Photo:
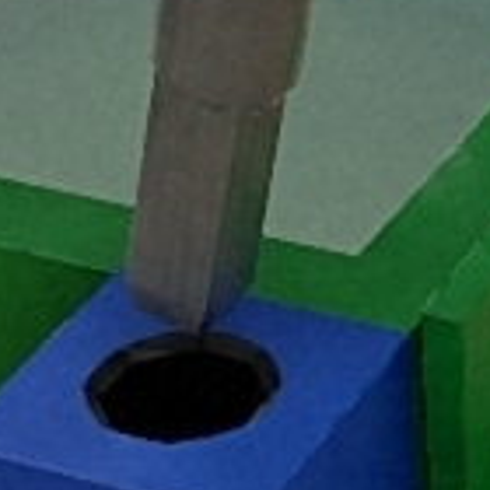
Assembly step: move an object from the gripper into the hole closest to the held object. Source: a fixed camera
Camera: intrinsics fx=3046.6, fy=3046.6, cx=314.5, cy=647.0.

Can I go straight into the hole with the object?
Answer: No. Tilt the object's top 13° left, pivoting on its leading end. Move the object 5 mm to the near side. Then slide it straight in.
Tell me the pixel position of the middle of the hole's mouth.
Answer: [182, 385]
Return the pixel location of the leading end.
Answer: [184, 310]
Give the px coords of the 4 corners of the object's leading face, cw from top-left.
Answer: [125, 311], [168, 279], [241, 310], [200, 342]
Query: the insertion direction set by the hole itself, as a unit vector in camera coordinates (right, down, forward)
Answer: [0.06, 0.77, 0.63]
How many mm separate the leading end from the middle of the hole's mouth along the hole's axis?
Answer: 4 mm
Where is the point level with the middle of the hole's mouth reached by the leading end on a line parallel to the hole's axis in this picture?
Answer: [188, 350]
